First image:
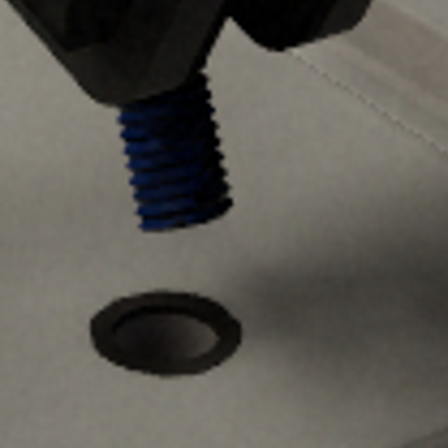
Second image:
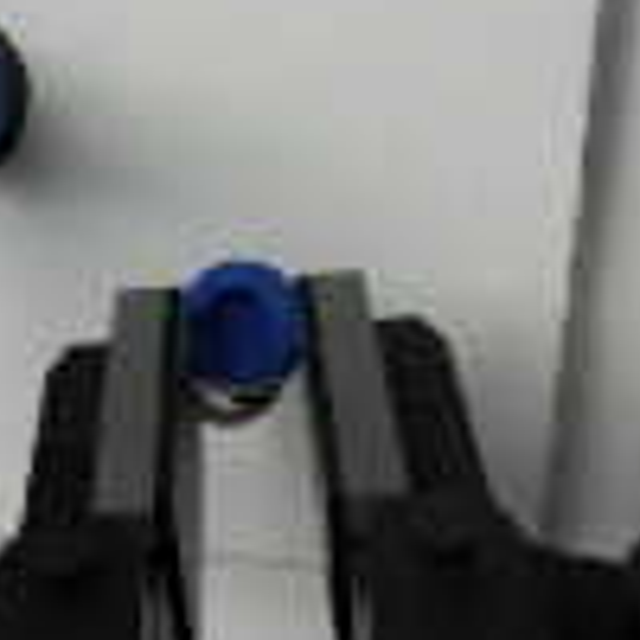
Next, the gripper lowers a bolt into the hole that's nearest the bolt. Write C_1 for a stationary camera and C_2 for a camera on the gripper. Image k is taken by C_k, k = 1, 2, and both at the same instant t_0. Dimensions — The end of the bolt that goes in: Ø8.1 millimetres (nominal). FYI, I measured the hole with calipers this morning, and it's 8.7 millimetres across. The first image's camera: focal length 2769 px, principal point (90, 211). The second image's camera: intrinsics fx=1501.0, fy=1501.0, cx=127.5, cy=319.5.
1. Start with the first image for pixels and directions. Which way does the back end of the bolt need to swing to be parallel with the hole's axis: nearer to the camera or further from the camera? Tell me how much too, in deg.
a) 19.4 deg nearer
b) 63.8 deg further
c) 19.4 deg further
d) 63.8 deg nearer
a
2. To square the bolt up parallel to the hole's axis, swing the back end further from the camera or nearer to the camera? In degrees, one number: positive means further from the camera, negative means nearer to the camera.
-19.4
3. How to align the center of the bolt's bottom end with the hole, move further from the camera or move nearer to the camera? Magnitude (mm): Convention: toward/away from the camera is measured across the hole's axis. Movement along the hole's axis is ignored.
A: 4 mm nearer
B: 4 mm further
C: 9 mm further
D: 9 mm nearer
A
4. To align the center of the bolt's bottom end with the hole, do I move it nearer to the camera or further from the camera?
nearer
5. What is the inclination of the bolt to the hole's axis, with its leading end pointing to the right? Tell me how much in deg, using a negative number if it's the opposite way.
11.9
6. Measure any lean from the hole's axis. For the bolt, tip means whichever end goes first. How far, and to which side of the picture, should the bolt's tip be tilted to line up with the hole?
11.9° to the left
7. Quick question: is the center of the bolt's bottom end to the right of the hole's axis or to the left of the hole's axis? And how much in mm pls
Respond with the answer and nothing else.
right, 2 mm
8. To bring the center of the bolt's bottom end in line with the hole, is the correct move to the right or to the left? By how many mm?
left, 2 mm
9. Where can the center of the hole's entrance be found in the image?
(165, 332)
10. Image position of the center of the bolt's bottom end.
(186, 219)
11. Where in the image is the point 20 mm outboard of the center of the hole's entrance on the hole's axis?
(167, 118)
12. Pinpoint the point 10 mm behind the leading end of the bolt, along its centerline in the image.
(163, 100)
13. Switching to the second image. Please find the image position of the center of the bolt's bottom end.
(252, 374)
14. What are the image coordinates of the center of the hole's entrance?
(228, 376)
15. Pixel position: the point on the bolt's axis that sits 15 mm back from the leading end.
(246, 348)
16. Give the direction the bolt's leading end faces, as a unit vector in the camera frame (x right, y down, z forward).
[0.12, 0.22, 0.97]
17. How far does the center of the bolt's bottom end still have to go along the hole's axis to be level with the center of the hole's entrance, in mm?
9 mm
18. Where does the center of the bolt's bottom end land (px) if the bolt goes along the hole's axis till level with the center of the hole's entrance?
(258, 359)
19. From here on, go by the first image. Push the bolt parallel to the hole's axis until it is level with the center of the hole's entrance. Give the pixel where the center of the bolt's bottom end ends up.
(185, 307)
